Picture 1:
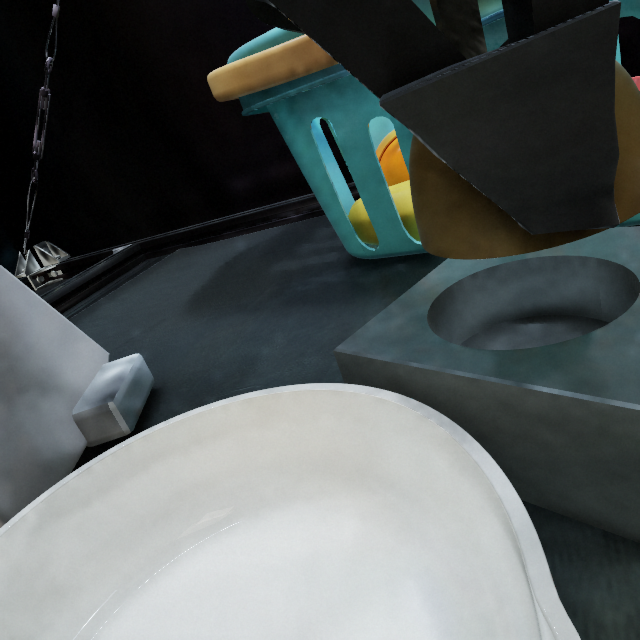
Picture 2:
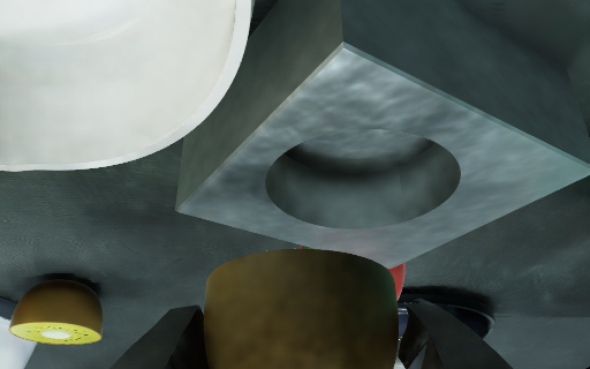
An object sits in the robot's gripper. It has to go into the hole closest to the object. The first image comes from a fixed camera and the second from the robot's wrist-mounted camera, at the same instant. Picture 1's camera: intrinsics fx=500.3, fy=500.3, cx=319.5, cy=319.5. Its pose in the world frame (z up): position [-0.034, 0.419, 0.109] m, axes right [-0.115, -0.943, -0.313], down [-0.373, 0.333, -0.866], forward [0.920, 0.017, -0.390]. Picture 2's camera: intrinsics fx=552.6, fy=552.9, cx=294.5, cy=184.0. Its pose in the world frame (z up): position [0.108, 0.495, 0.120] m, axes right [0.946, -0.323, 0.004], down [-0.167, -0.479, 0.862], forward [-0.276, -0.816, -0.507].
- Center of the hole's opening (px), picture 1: (524, 297)
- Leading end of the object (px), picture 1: (529, 217)
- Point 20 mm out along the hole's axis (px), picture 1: (512, 225)
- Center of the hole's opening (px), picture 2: (360, 186)
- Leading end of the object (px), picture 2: (299, 284)
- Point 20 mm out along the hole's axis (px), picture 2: (365, 255)
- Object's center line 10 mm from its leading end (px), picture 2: (300, 324)
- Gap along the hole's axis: 27 mm
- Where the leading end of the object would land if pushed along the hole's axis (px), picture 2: (298, 191)
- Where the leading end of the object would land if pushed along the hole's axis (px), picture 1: (546, 324)

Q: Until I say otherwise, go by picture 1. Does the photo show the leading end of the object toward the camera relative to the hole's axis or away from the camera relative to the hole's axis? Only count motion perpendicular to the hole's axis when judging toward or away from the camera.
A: Toward

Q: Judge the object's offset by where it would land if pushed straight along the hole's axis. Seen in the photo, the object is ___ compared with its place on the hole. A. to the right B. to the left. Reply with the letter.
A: A

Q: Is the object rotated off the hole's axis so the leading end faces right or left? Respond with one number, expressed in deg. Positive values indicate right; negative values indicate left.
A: 1

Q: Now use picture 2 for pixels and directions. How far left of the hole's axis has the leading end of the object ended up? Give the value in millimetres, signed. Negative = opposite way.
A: 17

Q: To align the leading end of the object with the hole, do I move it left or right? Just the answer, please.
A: Right
